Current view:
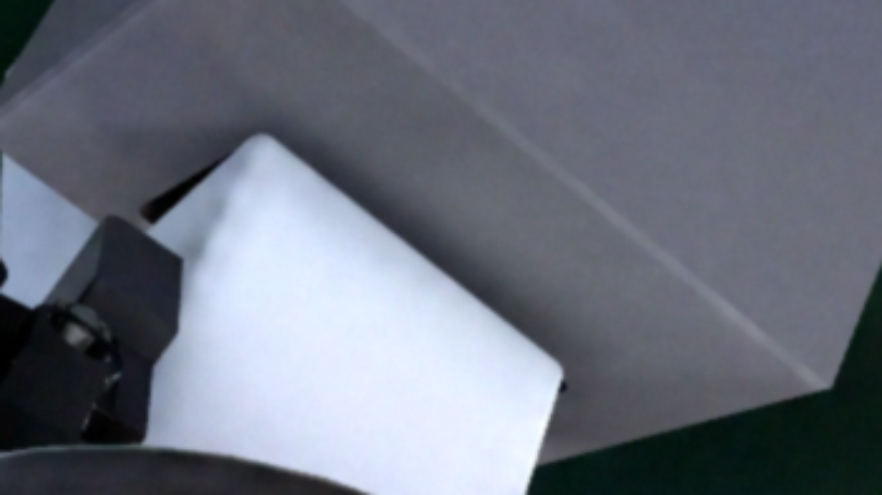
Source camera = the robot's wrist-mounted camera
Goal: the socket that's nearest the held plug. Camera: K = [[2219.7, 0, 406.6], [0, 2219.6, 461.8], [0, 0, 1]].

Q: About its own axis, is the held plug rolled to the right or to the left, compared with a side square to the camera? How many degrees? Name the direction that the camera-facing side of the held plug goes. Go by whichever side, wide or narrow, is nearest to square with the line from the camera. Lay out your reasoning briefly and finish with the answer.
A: Across its leading end, its midline runs from x=194, y=185 to x=495, y=416
Square to the camera, that would run from x=166, y=227 to x=530, y=379
So it's rolled about 21° to the right
Final answer: 21 deg right

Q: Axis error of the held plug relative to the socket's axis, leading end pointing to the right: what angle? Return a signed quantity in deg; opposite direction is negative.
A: -4

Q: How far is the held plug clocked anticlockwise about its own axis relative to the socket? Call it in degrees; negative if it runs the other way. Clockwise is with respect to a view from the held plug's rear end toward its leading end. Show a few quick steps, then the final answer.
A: Across its leading end, its midline runs from x=194, y=185 to x=495, y=416
Matched to the socket, that would run from x=197, y=182 to x=492, y=418
So it's rolled about 2° anticlockwise
Final answer: 2

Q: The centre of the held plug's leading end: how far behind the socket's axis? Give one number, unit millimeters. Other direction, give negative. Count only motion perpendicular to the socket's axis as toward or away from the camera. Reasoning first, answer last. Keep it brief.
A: Leading end at x=349, y=304, socket at x=350, y=298
Gap along the axis ≈ 4.5 mm
Pushed straight in, it lands at x=368, y=266
Its miss has a component of 37.1 px toward the viewer
Scale that way ≈ 4.75 px/mm
Offset = 37.1 / 4.75 = 7.8 mm
Final answer: -7.8

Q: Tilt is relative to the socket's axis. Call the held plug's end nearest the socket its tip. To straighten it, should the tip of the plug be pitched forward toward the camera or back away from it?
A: The tip should be pitched forward toward the camera.

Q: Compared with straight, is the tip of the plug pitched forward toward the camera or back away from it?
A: The tip is pitched back away from the camera.
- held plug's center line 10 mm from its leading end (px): x=318, y=378
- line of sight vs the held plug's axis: 47 deg
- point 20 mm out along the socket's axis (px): x=262, y=466
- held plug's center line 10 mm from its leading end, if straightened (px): x=304, y=390
